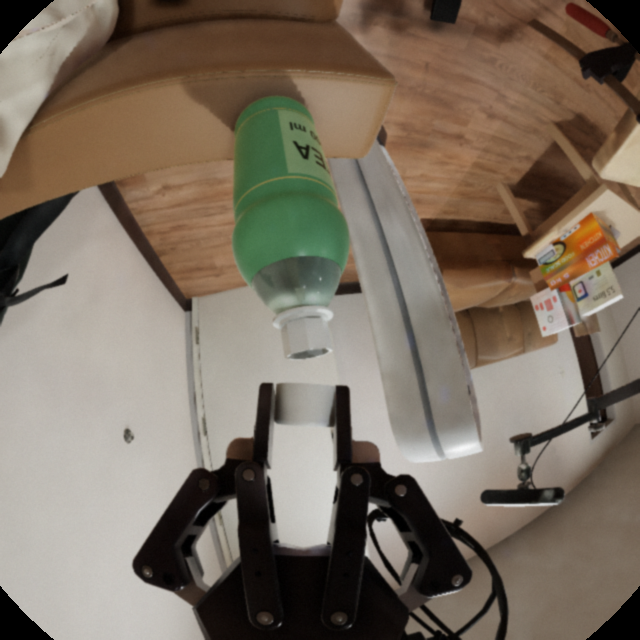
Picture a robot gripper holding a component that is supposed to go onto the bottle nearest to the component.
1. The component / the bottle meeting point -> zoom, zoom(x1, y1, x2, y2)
zoom(260, 320, 370, 430)
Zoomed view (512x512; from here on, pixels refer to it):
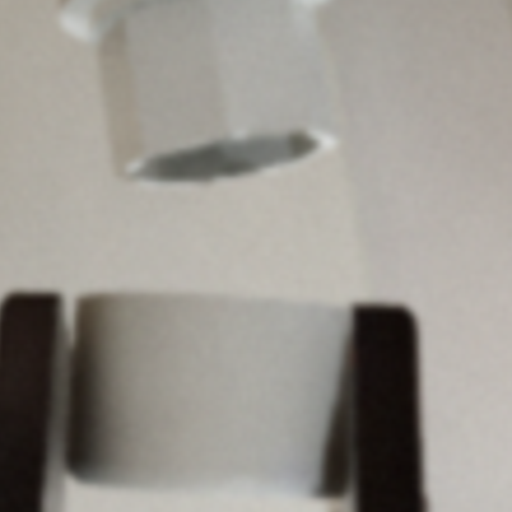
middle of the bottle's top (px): (228, 160)
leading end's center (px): (219, 310)
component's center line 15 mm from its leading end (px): (211, 452)
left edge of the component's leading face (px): (76, 301)
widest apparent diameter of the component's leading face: 287 px
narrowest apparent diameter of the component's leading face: 28 px
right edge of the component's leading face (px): (362, 316)
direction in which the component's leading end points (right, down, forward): [0.04, -0.94, 0.33]
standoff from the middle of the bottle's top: 1.62 cm
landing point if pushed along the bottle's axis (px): (196, 161)
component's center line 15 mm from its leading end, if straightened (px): (241, 451)
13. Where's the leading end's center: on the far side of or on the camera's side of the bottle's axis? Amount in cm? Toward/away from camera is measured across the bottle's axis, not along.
Hard to tell from this view: somewhere between 0.60 cm to the camera's side and 0.50 cm to the far side. A closer look or another angle would help.
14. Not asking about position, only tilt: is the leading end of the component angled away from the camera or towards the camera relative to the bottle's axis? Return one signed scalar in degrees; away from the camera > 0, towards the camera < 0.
0.6
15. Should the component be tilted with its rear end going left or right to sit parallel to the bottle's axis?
right
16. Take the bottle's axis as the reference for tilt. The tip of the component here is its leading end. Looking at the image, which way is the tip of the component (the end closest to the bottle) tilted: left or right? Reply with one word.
right
